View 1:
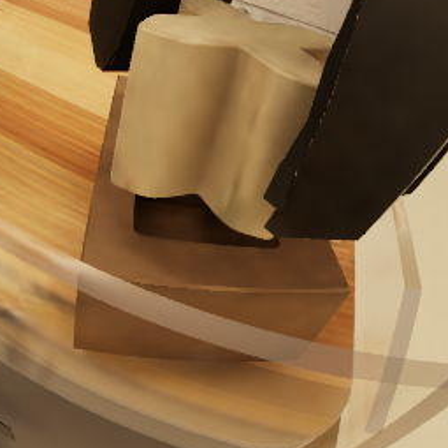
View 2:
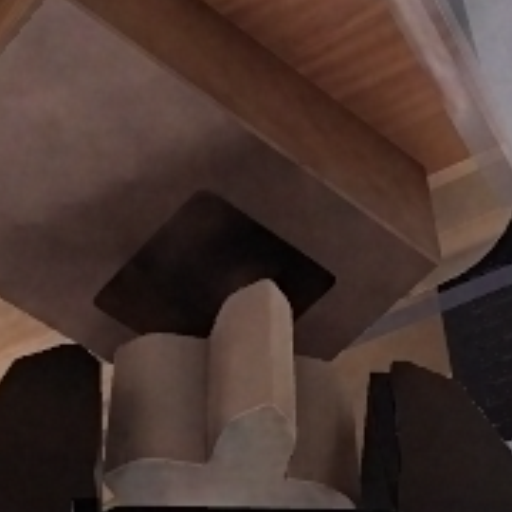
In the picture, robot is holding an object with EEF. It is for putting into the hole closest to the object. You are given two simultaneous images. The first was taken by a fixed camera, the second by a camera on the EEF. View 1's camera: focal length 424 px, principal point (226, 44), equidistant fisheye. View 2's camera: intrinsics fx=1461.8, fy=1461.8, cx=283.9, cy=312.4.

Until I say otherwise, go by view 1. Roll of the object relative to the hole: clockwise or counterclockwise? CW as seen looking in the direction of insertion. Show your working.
Across its leading end, its midline runs from (137, 143) to (280, 194)
Matched to the hole, that would run from (131, 157) to (279, 178)
So it's rolled about 20° clockwise
Answer: clockwise
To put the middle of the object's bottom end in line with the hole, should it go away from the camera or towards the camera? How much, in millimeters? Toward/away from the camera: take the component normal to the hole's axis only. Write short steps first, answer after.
View 1: leading end at (207, 169), hole at (203, 195)
View 2: leading end at (234, 370), hole at (213, 291)
Let g be the gap along the axis, d the offset away from view 1's camera, and s the offset to the right in view 1
s ≈ -0.7 mm
In view 1 it looks 4.2 mm out along the axis: 0.78 g + 0.63 d = 4.2
In view 2 it looks 10.9 mm out along the axis: 0.61 g - 0.64 d - 0.46 s = 10.9
Solving: g = 10.6 mm, d = -6.4 mm
Answer: away, 6.4 mm
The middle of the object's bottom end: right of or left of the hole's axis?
left
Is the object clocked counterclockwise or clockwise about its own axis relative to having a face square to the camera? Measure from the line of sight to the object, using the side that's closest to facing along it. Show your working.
Across its leading end, its midline runs from (137, 143) to (280, 194)
Square to the camera, that would run from (135, 145) to (281, 191)
So it's rolled about 4° clockwise
Answer: clockwise
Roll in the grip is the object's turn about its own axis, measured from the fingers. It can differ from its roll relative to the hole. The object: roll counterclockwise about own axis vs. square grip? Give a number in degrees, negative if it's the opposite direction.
33
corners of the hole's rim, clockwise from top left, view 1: (138, 146), (256, 165), (282, 249), (132, 233)
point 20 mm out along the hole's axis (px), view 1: (233, 106)
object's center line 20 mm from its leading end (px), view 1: (242, 60)
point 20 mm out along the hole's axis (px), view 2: (211, 384)
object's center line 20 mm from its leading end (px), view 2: (234, 474)
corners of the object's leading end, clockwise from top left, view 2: (109, 349), (269, 274), (356, 391), (203, 457)
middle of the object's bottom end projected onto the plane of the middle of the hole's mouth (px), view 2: (235, 322)
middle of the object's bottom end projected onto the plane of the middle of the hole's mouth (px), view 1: (193, 215)
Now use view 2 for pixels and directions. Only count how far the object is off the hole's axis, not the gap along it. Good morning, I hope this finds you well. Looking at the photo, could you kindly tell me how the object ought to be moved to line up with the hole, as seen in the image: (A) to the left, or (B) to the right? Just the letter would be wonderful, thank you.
A
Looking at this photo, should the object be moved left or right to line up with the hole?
It should be moved left.
